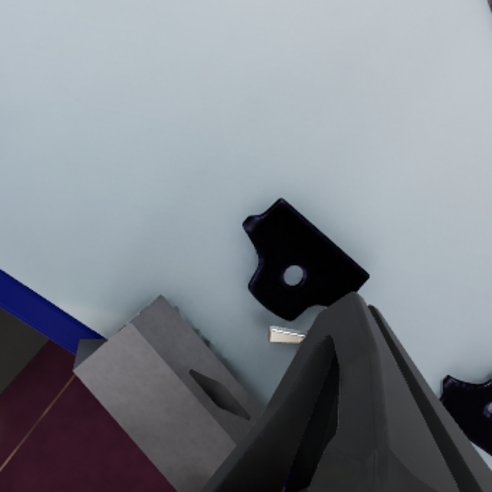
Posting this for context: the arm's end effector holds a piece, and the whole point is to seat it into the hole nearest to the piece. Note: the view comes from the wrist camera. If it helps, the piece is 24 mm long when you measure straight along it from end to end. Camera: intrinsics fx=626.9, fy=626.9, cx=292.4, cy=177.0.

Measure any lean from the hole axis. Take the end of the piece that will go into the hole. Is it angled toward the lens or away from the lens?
Away from the lens
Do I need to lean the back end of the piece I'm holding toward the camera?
No.
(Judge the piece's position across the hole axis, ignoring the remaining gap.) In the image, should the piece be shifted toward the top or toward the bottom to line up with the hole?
Toward the top
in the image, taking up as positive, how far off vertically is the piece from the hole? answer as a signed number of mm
-3.9 mm
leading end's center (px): (292, 359)
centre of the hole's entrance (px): (220, 395)
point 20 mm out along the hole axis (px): (266, 361)
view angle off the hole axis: 53°
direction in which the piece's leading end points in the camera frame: [-0.68, 0.59, 0.42]
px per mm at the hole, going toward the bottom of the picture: 3.4
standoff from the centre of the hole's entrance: 27.6 mm
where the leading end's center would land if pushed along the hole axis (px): (227, 406)
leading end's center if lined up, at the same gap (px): (285, 347)
